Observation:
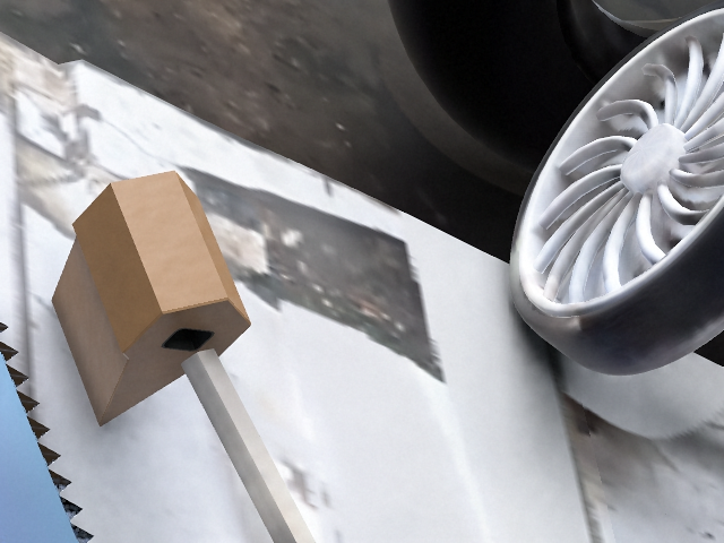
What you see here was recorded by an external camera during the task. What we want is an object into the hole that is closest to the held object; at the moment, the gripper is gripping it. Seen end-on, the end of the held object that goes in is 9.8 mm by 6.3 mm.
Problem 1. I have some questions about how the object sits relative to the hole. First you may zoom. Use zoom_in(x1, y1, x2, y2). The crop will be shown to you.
zoom_in(110, 280, 300, 470)
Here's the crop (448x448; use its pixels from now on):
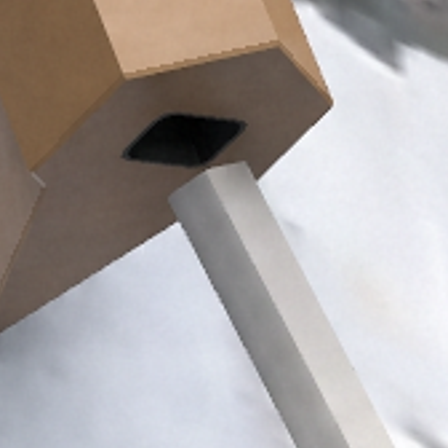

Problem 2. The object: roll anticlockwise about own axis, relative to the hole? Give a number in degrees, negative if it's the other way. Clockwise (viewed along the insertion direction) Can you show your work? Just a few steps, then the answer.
Across its leading end, its midline runs from (182, 191) to (226, 160)
Matched to the hole, that would run from (186, 191) to (222, 160)
So it's rolled about 11° clockwise
So: -11

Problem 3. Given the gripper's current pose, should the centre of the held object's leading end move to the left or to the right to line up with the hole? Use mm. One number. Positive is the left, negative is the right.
0.6

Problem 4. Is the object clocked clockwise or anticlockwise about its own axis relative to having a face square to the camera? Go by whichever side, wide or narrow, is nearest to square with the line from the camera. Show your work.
Across its leading end, its midline runs from (182, 191) to (226, 160)
Square to the camera, that would run from (178, 190) to (230, 162)
So it's rolled about 28° anticlockwise
So: Anticlockwise

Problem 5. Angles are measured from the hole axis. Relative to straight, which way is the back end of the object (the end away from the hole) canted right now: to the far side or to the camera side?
Far side

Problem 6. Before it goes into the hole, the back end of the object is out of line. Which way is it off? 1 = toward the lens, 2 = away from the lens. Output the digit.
2

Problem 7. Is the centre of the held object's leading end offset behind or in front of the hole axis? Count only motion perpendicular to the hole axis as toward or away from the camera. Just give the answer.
Behind

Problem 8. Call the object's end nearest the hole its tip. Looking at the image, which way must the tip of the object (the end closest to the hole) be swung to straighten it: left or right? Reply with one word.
right

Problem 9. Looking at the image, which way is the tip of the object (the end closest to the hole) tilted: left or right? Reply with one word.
left
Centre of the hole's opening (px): (184, 140)
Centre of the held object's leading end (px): (204, 176)
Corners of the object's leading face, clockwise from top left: (158, 192), (201, 160), (250, 160), (207, 191)
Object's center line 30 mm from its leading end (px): (333, 423)
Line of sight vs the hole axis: 61 degrees
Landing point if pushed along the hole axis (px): (192, 145)
